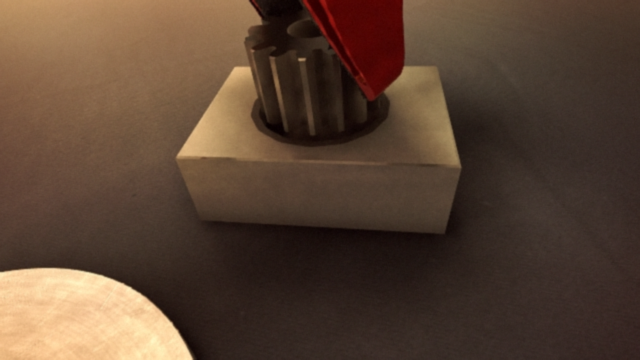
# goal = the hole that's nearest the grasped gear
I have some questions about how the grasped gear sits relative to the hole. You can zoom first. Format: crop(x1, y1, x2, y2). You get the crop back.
crop(200, 0, 440, 240)
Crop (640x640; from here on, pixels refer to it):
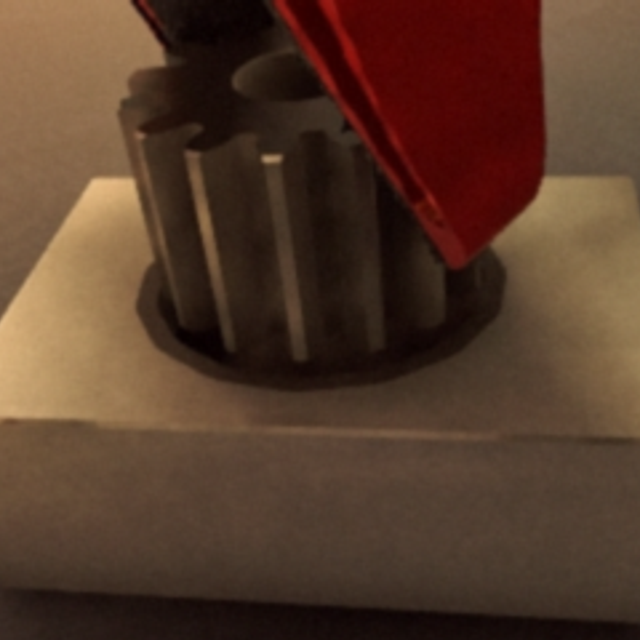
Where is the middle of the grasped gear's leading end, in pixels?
x=323, y=265
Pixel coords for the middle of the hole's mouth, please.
x=320, y=279
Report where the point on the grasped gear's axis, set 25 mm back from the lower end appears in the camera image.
x=300, y=74
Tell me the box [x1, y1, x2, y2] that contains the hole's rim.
[158, 204, 482, 376]
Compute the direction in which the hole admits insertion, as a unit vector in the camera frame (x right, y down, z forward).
[0.06, 0.74, 0.67]
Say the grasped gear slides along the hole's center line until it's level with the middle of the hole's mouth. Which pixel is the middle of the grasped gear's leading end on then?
x=324, y=287
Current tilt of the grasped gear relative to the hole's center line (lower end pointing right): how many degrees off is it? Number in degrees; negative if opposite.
2.6
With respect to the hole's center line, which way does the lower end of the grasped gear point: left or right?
Right
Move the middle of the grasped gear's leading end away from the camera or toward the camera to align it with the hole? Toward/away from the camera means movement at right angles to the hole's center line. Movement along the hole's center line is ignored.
Away
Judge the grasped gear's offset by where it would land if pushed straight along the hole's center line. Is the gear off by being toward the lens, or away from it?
Toward the lens, 2.0 mm.
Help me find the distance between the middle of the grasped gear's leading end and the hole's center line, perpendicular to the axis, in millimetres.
2.0 mm
